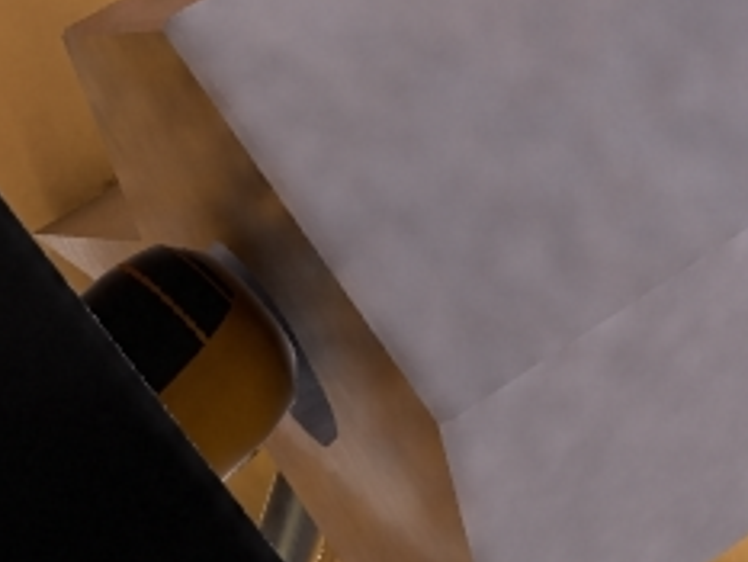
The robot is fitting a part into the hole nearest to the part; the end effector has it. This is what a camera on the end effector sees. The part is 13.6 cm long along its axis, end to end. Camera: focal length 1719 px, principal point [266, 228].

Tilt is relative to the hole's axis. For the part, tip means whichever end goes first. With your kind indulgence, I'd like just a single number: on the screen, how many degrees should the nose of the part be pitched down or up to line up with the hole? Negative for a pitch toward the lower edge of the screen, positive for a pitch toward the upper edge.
-10°
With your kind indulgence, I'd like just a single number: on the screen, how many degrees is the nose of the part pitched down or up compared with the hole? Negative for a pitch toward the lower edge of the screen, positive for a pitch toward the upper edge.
+10°
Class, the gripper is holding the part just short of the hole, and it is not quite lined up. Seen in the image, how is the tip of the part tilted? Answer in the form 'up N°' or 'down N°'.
up 10°
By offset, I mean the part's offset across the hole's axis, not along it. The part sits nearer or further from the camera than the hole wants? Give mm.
Nearer, 5.0 mm.
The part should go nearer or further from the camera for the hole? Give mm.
Further, 5.0 mm.
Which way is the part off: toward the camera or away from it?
Toward the camera, 5.0 mm.
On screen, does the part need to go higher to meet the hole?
No
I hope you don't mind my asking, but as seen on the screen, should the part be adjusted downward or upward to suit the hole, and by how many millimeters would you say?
Downward, 3.3 mm
